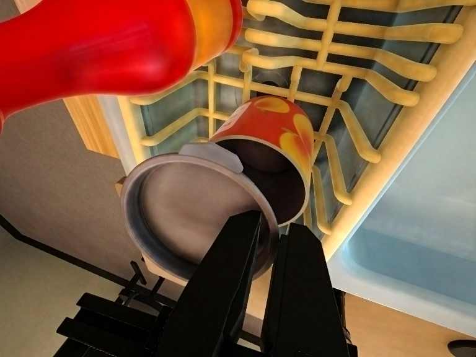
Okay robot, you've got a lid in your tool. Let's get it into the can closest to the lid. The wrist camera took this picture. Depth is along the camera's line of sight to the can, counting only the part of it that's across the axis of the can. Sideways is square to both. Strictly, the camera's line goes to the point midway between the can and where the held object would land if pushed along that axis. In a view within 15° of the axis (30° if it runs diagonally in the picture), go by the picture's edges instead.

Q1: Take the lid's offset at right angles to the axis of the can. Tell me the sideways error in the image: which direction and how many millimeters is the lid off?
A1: Left, 12.0 mm
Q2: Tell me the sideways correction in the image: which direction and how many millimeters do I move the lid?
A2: Right, 12.0 mm
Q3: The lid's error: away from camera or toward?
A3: Toward the camera.
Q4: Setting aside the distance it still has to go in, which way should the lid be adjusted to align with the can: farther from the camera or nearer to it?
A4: Farther
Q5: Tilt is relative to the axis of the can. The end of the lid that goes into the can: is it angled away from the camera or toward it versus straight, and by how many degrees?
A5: Away from the camera, 14°
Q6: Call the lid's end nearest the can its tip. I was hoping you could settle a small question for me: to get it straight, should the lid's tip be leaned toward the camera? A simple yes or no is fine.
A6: Yes
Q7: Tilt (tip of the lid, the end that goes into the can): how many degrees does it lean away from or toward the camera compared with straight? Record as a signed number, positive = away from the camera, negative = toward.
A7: 14°
